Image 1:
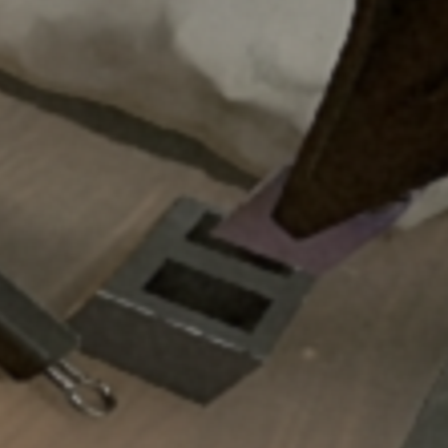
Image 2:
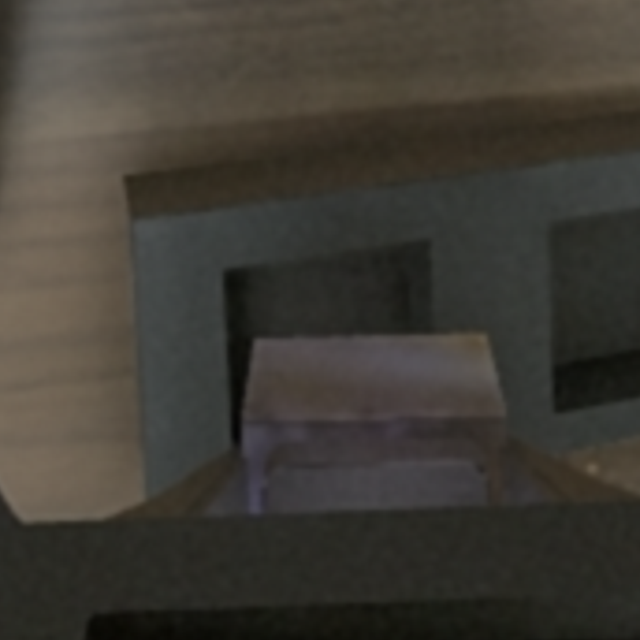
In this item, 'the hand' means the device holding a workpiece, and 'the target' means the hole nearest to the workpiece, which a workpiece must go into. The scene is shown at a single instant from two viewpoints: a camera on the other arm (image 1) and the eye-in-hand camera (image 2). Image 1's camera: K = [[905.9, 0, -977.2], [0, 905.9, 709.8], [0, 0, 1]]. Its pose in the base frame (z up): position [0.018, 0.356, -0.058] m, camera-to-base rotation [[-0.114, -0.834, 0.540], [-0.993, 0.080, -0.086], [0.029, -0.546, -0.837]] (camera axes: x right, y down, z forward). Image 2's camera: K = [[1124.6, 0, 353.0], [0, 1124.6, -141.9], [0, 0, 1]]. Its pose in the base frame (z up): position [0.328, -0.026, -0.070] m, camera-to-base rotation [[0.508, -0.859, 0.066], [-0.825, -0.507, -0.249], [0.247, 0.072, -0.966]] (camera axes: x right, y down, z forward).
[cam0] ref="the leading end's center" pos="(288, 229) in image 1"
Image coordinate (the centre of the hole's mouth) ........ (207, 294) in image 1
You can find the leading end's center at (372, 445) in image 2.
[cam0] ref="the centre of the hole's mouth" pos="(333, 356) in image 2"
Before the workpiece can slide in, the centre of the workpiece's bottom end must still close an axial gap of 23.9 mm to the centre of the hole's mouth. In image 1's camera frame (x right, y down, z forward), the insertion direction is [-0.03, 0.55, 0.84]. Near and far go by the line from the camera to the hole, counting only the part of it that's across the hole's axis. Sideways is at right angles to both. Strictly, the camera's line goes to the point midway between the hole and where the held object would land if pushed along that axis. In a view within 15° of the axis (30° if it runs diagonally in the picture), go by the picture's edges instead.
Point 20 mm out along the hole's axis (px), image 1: (273, 240)
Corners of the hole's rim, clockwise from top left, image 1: (167, 257), (274, 299), (251, 334), (140, 289)
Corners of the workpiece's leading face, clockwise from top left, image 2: (253, 337), (486, 332), (488, 550), (260, 555)
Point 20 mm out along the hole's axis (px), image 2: (365, 426)
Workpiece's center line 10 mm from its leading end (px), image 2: (374, 492)
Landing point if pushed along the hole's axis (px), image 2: (332, 358)
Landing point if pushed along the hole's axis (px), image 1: (208, 295)

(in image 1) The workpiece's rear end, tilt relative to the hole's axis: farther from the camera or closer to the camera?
Closer

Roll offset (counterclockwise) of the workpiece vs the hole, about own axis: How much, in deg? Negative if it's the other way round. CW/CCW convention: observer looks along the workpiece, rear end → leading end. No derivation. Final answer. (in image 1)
-1

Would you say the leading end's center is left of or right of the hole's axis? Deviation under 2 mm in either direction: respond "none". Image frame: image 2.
none
